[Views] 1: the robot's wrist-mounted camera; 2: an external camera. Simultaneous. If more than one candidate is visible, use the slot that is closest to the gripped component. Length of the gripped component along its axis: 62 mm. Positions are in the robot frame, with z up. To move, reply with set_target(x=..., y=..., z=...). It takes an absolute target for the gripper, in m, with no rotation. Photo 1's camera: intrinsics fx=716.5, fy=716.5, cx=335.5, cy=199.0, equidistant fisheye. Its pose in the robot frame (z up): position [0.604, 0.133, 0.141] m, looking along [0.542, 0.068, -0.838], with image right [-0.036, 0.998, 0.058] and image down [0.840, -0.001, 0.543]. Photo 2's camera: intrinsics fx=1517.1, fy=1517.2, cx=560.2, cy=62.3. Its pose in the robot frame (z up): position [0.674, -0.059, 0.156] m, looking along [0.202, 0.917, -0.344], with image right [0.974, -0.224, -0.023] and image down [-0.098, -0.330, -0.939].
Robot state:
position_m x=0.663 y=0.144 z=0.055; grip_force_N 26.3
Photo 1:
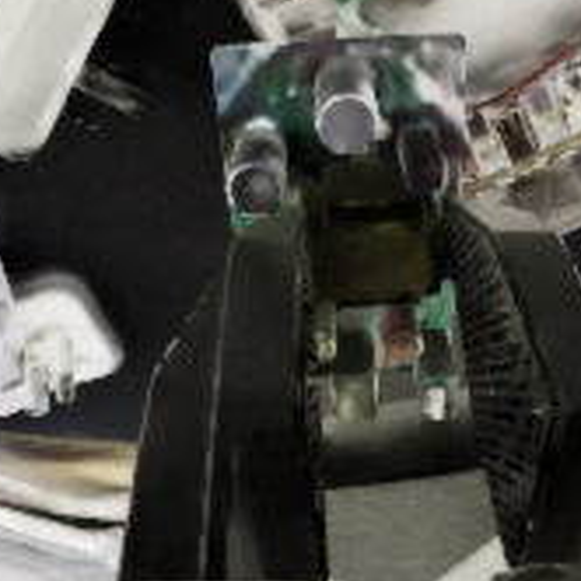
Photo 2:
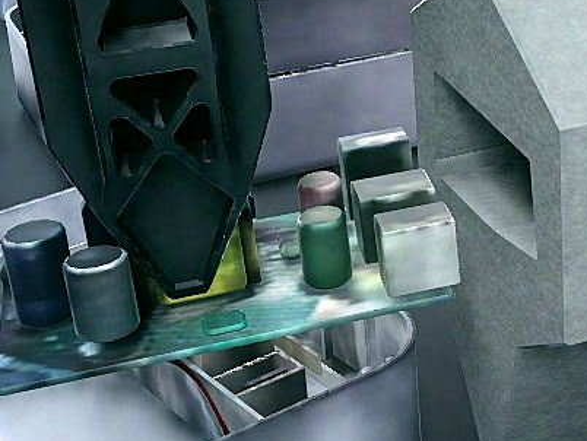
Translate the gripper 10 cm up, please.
set_target(x=0.663, y=0.144, z=0.155)
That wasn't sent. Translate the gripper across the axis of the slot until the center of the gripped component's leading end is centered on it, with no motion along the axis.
set_target(x=0.662, y=0.147, z=0.059)
